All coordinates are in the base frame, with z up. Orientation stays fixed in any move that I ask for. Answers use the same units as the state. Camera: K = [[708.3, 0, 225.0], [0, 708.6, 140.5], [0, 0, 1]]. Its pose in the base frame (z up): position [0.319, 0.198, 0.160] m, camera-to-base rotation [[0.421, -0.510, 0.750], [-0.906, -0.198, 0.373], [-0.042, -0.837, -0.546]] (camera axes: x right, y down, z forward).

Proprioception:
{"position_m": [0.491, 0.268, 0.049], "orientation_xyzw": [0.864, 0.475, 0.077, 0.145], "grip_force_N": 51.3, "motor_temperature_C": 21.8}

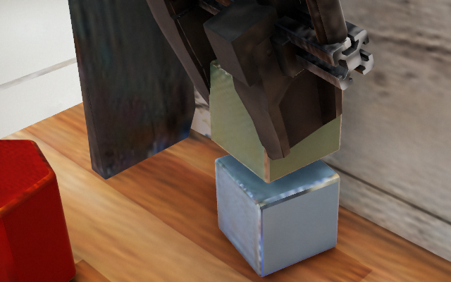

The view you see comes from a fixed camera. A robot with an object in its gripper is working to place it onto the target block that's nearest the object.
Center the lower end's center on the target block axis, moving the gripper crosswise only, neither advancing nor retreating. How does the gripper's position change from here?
[-0.004, -0.002, 0.000]
